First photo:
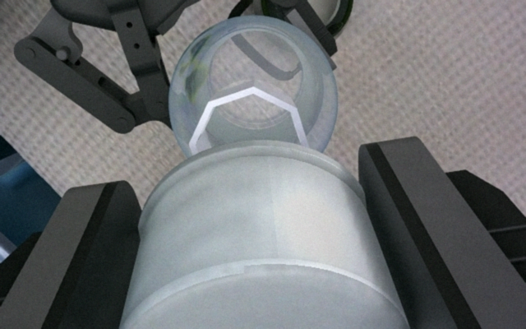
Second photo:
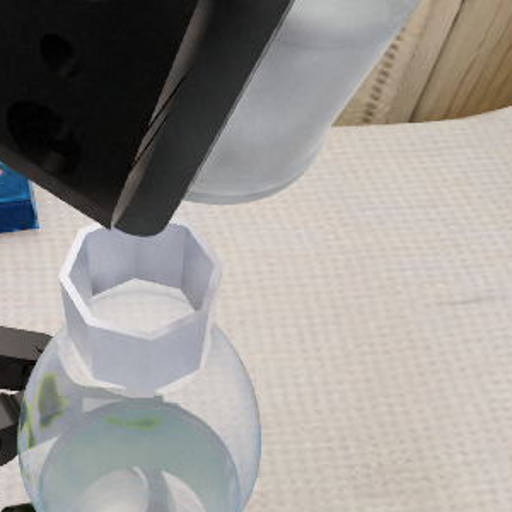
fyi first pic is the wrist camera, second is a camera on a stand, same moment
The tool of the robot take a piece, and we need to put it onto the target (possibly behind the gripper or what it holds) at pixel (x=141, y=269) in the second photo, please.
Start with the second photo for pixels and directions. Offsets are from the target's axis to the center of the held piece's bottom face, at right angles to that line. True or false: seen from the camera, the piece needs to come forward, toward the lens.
False

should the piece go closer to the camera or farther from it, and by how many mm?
farther from the camera, 1 mm

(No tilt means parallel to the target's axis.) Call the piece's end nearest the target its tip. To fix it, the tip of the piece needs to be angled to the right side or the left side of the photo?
It needs to be angled to the right side.

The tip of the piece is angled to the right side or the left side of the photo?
It is angled to the left side.

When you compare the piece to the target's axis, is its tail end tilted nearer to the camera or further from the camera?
Nearer

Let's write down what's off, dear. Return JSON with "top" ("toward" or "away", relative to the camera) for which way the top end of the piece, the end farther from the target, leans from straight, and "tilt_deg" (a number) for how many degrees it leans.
{"top": "toward", "tilt_deg": 7.6}

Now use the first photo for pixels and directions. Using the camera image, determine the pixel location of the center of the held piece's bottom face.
[257, 239]

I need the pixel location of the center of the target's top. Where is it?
[249, 148]

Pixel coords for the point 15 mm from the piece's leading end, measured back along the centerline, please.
[262, 325]

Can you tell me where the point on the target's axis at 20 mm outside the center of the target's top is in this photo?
[247, 173]

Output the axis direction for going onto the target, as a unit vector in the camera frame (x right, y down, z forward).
[-0.01, -0.26, 0.96]

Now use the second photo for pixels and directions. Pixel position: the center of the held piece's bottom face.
[188, 76]

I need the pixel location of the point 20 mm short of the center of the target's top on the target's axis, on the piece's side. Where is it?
[141, 176]

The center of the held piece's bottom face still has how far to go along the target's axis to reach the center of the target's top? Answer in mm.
36 mm

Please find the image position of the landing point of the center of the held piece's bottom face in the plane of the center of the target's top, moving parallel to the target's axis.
[174, 277]

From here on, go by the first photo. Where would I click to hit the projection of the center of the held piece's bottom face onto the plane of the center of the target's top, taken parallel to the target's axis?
[257, 171]
